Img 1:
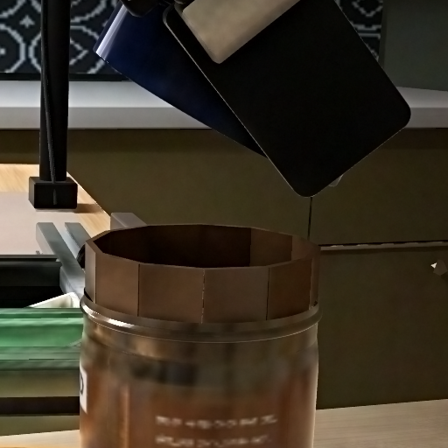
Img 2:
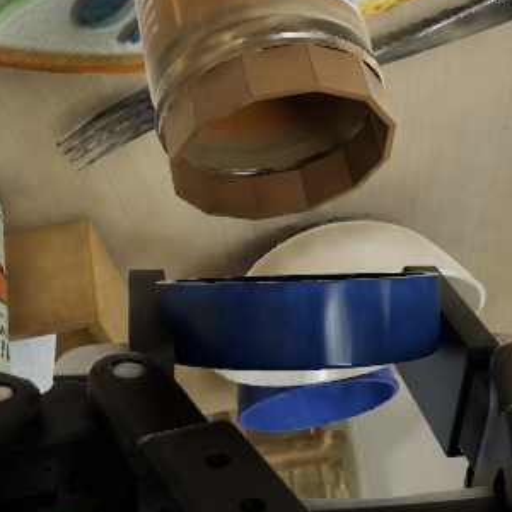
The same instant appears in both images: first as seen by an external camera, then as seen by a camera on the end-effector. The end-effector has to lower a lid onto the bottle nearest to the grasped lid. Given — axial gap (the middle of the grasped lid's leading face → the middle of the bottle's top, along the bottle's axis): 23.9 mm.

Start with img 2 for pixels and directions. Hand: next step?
Swing the lid's back end 11° to the right and 25° nearer to the camera, pivoting on its leading end. Move the lid 0.0025 m to the right. Then push it straight on.
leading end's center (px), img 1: [214, 116]
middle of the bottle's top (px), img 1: [202, 242]
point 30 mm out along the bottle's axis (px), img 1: [210, 82]
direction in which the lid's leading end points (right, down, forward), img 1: [-0.47, 0.84, 0.28]
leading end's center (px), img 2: [297, 277]
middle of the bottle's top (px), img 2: [284, 161]
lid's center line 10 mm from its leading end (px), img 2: [299, 333]
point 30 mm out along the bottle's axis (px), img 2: [318, 305]
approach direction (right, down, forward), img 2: [-0.10, -0.87, 0.48]
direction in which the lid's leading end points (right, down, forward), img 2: [-0.03, -1.00, 0.04]
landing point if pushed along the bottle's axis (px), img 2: [271, 164]
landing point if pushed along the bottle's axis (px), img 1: [208, 245]
